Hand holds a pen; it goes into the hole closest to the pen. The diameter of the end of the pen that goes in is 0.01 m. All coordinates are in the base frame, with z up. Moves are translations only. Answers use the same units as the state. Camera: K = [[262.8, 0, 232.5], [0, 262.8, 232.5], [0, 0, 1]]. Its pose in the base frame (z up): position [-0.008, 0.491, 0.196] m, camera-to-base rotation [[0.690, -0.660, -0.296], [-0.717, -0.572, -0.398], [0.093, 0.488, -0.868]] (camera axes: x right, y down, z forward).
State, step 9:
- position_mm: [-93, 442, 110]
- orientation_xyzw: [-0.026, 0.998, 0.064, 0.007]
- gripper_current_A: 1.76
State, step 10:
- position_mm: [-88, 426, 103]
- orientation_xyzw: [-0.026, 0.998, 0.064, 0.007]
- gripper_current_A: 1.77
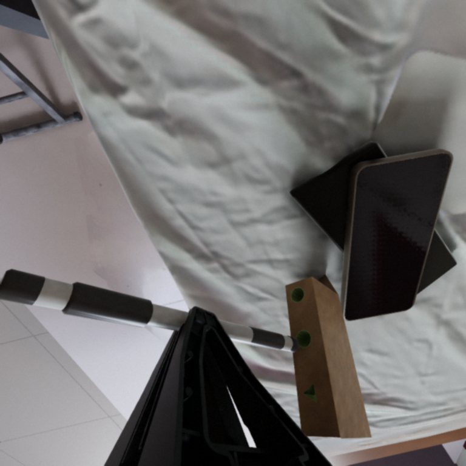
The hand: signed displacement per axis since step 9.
[5, -16, -7]

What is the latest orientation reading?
[-0.026, 0.998, 0.064, 0.007]

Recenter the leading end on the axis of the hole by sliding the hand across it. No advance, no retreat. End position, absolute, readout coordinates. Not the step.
[-84, 427, 98]
